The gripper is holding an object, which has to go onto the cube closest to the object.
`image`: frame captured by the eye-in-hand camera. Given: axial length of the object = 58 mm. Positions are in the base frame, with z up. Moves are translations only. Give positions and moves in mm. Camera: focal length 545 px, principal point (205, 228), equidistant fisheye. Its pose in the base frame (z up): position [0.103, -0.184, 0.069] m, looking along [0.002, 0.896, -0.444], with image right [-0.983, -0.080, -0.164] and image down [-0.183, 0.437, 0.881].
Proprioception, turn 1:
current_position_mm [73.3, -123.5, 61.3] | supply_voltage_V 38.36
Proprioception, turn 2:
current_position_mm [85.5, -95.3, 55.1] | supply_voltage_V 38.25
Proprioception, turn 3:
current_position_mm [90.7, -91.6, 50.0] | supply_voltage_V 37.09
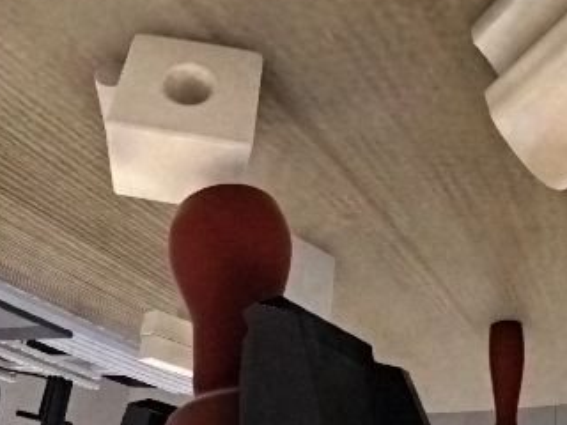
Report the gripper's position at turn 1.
[73.3, -123.5, 61.3]
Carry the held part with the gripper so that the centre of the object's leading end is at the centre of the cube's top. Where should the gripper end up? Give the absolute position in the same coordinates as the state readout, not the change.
[103.8, -88.3, 39.9]
